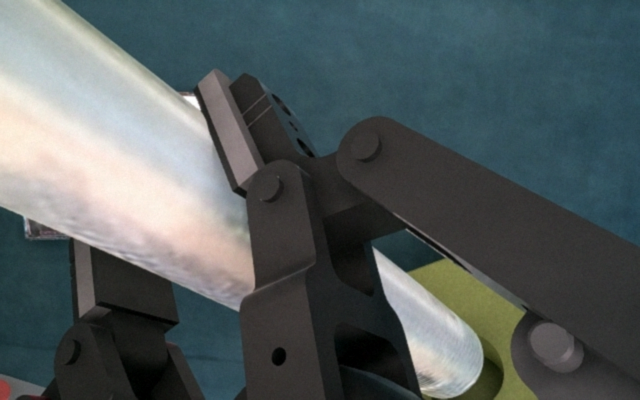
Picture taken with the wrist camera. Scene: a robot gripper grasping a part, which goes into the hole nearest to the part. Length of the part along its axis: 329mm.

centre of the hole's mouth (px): (460, 370)
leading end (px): (445, 358)
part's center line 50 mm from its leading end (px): (392, 326)
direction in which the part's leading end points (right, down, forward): [0.57, 0.45, 0.69]
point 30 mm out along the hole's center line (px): (449, 344)
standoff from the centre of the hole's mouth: 14 mm
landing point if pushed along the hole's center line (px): (450, 369)
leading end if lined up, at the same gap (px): (455, 359)
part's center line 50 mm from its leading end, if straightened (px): (423, 308)
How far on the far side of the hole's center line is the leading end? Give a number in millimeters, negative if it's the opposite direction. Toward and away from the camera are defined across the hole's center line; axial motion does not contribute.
2
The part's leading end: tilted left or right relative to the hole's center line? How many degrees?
right, 15.1°
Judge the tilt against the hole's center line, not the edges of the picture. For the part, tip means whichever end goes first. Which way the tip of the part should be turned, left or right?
It should be turned to the left.
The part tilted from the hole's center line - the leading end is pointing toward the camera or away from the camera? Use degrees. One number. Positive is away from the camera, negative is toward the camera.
1.5
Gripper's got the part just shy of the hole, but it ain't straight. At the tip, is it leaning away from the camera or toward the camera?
Away
